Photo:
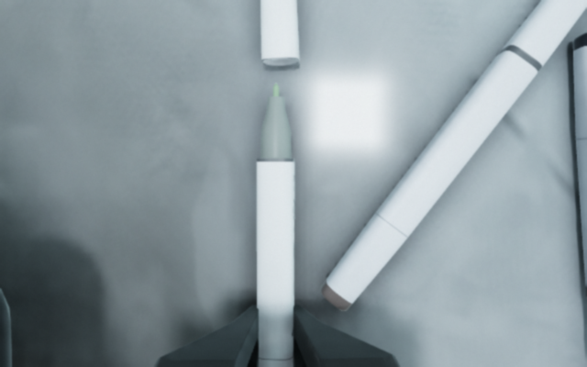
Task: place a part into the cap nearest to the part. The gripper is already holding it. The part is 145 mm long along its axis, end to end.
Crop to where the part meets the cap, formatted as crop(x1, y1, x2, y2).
crop(230, 50, 350, 170)
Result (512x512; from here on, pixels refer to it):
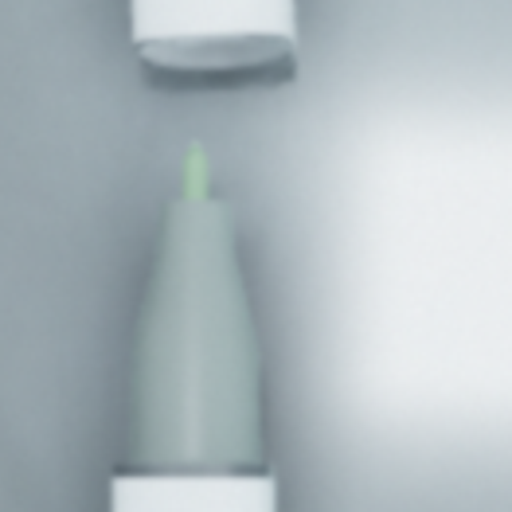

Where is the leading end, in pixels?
[195, 138]

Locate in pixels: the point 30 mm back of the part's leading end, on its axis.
[195, 468]

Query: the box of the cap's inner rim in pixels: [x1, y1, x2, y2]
[147, 38, 284, 69]

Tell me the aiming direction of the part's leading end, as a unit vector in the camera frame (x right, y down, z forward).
[0.00, -1.00, -0.05]

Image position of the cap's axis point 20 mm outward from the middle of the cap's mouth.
[223, 275]

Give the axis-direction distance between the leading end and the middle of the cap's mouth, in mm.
7.6 mm

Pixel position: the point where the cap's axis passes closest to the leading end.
[218, 138]

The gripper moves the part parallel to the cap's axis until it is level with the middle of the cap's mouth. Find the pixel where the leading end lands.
[192, 54]

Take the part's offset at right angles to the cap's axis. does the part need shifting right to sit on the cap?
yes

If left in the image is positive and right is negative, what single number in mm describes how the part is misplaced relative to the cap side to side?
+2.1 mm

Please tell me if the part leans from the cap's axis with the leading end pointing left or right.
right

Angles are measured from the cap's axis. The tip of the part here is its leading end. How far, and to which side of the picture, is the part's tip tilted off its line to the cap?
2° to the right

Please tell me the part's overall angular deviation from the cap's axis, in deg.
2°
